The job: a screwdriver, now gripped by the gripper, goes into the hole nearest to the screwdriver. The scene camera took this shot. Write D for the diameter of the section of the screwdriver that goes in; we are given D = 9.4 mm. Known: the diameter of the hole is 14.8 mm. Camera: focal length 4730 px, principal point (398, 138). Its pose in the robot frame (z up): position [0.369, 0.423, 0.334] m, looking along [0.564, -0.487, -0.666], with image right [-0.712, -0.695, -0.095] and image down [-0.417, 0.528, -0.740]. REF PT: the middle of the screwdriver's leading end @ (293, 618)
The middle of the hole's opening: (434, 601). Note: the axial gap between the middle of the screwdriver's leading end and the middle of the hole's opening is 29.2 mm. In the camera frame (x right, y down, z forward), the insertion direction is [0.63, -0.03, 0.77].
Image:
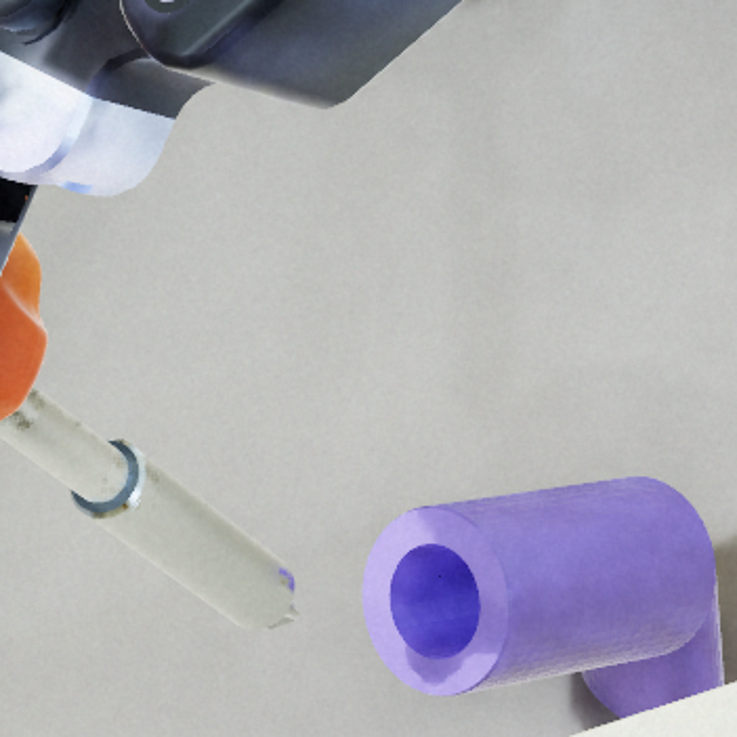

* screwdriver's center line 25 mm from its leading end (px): (216, 560)
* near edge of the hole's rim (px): (479, 594)
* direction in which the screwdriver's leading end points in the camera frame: [0.35, 0.36, 0.87]
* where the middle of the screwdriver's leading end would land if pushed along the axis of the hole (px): (442, 592)
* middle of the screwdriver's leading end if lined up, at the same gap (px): (285, 627)
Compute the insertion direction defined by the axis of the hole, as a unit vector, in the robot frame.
[0.00, -0.83, -0.55]
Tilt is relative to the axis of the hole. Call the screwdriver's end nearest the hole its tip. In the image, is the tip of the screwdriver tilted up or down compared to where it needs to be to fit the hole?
down
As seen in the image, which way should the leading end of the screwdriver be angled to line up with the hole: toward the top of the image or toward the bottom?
top
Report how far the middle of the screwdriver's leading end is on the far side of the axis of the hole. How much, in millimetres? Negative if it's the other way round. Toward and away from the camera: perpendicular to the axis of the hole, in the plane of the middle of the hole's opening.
-2
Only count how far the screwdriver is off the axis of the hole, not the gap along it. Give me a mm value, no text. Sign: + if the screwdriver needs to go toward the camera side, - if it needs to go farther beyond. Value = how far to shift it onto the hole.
-2
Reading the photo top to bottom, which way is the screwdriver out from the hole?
Toward the top
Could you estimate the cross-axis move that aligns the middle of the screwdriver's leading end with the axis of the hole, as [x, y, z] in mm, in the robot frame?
[0.8, 0.9, -1.4]
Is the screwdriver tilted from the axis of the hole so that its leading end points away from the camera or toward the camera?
away
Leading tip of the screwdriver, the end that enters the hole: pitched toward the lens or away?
Away
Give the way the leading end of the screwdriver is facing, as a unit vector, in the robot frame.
[0.09, -0.47, -0.88]
